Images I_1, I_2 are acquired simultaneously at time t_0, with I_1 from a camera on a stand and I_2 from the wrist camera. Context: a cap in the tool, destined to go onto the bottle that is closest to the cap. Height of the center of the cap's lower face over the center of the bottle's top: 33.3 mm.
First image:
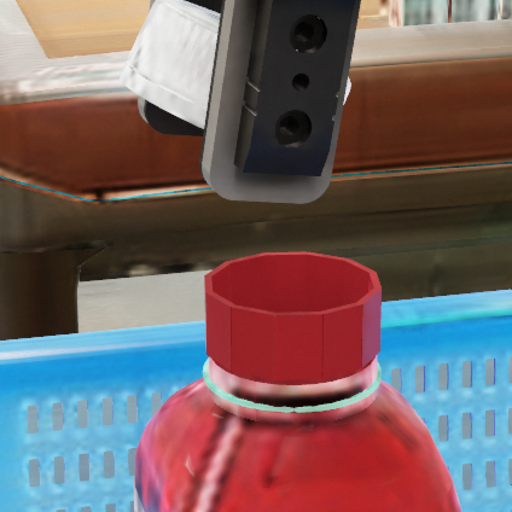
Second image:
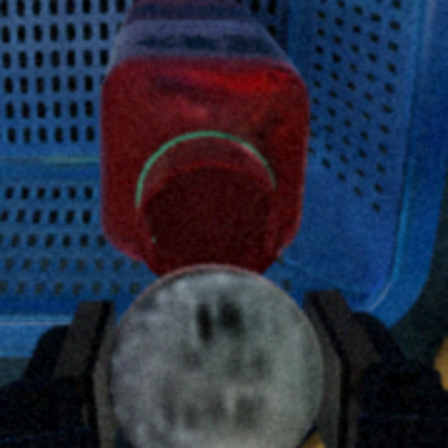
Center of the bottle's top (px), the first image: (291, 282)
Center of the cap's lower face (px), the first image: (218, 119)
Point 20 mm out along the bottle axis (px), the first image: (291, 183)
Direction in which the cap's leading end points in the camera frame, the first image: [-0.38, 0.89, 0.24]
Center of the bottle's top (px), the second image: (210, 230)
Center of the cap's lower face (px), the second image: (212, 365)
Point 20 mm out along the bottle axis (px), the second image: (215, 271)
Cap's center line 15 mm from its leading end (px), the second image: (215, 378)
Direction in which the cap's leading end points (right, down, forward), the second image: [-0.01, -0.02, 1.00]
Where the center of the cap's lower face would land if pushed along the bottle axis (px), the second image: (204, 284)
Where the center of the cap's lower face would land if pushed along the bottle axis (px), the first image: (220, 286)
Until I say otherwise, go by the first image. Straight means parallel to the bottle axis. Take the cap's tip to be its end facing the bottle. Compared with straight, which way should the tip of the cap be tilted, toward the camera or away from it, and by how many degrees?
Away from the camera, 8°
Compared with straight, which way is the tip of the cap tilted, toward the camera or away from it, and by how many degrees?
Toward the camera, 8°
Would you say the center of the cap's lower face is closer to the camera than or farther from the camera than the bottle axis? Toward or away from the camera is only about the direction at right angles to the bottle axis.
Closer
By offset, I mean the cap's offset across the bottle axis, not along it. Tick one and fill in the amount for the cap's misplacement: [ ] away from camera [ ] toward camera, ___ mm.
Toward camera, 2 mm
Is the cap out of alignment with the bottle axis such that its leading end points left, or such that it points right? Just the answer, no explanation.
Left
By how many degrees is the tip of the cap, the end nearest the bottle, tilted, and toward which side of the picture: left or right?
25° to the left
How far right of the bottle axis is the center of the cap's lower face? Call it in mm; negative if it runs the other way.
-14
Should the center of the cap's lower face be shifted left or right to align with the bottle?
Right
